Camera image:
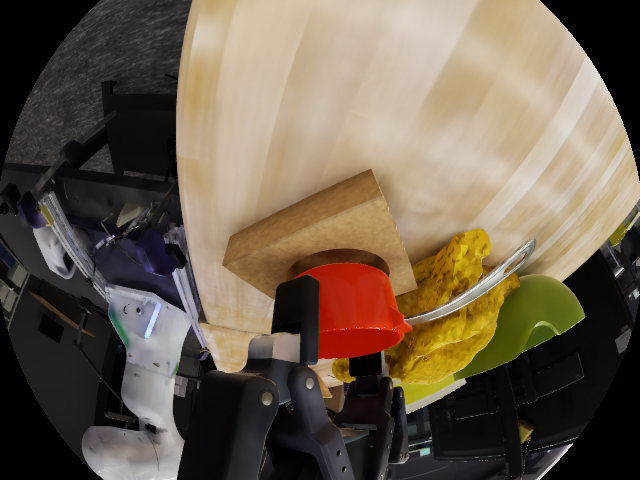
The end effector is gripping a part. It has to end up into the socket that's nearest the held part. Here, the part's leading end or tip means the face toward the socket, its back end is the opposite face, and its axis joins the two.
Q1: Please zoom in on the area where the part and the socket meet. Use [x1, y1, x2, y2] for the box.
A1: [250, 170, 450, 370]
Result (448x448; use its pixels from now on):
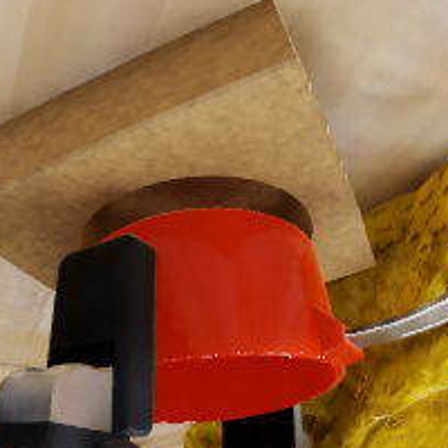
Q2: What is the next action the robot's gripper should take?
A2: It's lined up and straight, so guide it straight in.
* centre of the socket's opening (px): (196, 250)
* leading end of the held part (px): (198, 272)
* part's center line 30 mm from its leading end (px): (208, 384)
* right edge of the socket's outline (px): (312, 237)
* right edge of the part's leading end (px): (312, 259)
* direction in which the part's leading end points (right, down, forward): [-0.03, -0.75, 0.66]
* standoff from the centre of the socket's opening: 6 mm
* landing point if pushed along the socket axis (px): (196, 251)
